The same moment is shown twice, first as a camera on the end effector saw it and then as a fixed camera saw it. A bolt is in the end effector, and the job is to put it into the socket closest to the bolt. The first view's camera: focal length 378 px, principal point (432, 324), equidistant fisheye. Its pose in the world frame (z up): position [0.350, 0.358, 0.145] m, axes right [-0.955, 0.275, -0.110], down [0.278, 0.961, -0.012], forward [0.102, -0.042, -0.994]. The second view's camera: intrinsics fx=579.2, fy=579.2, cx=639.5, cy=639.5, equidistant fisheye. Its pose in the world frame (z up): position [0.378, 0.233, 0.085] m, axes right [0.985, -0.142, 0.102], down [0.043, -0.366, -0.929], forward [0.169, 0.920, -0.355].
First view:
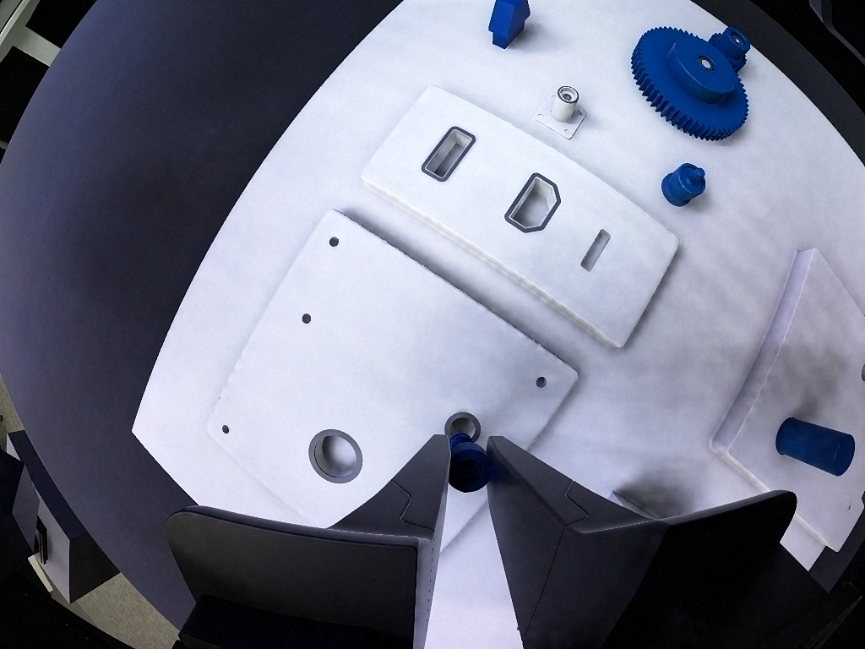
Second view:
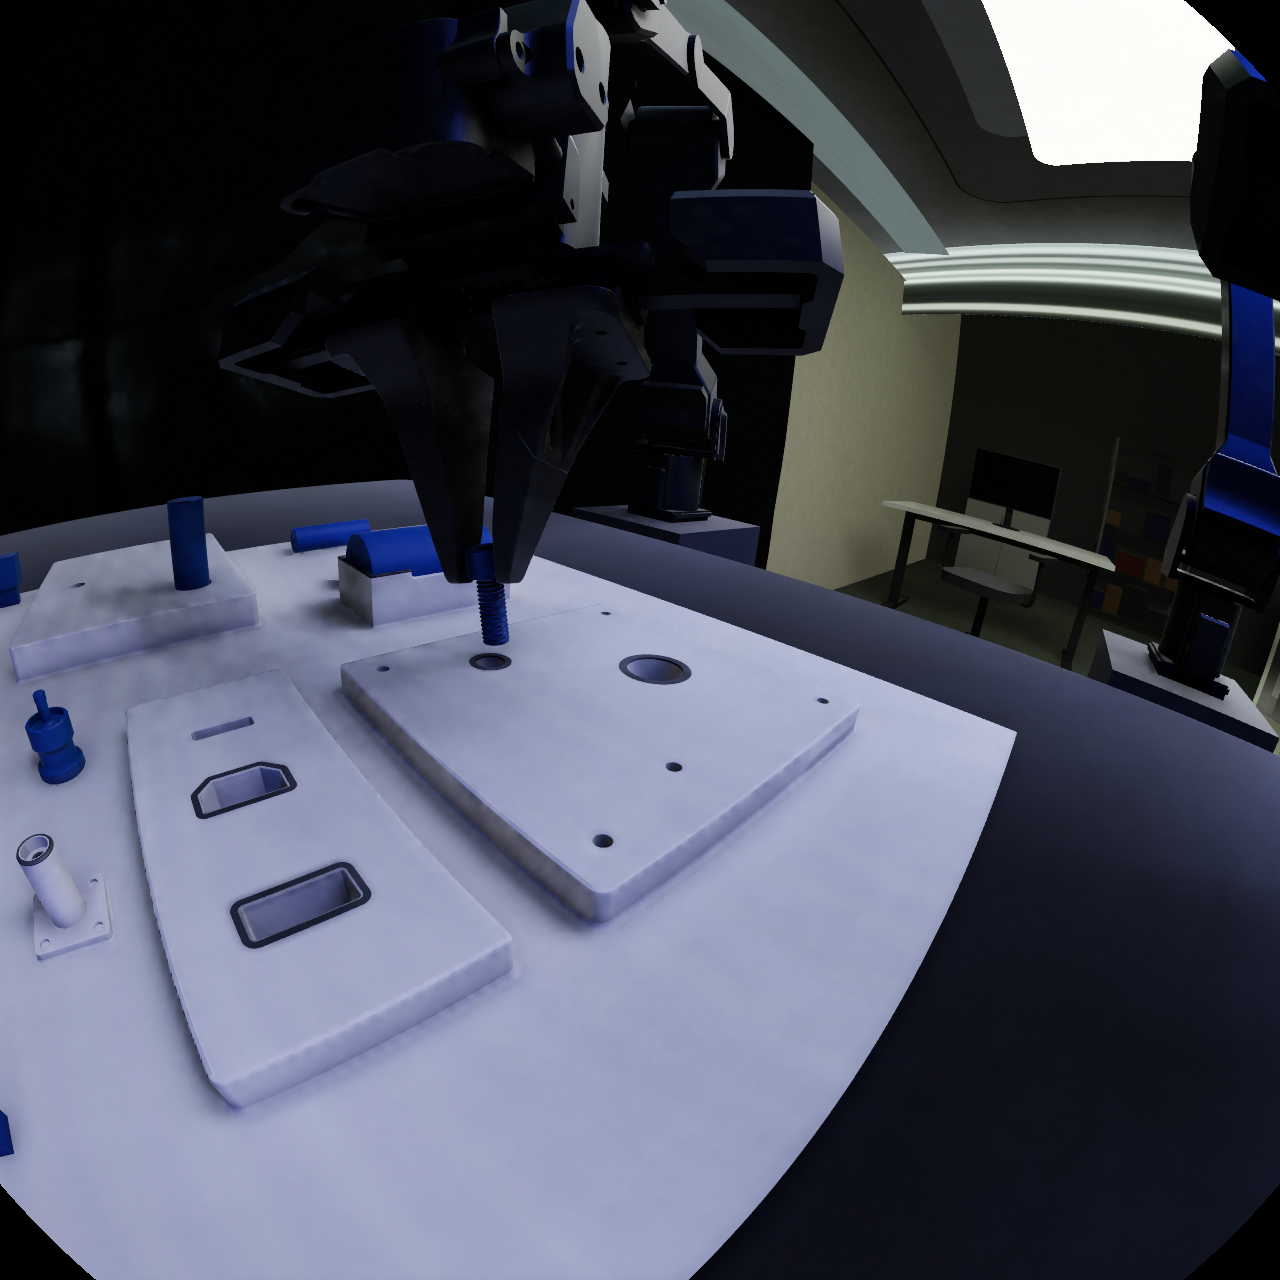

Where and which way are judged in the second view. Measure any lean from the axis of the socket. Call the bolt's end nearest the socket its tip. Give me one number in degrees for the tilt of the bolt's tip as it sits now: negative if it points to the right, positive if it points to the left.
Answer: -7°
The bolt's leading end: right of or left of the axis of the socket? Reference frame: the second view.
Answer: Right
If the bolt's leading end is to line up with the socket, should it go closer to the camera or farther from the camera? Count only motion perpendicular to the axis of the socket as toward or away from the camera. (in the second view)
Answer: Closer
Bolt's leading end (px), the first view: (460, 443)
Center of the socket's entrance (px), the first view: (462, 429)
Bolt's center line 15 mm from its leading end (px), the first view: (464, 456)
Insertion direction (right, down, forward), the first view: [0.11, 0.01, 0.99]
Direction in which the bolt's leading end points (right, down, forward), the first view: [-0.01, 0.05, 1.00]
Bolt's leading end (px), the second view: (496, 641)
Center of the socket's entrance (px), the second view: (490, 661)
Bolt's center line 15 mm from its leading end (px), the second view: (491, 592)
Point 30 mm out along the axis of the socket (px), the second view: (492, 562)
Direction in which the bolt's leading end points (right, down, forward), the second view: [0.02, 0.93, 0.37]
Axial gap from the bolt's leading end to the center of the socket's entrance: 5 mm
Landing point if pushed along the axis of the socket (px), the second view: (496, 657)
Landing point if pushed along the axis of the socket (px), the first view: (461, 439)
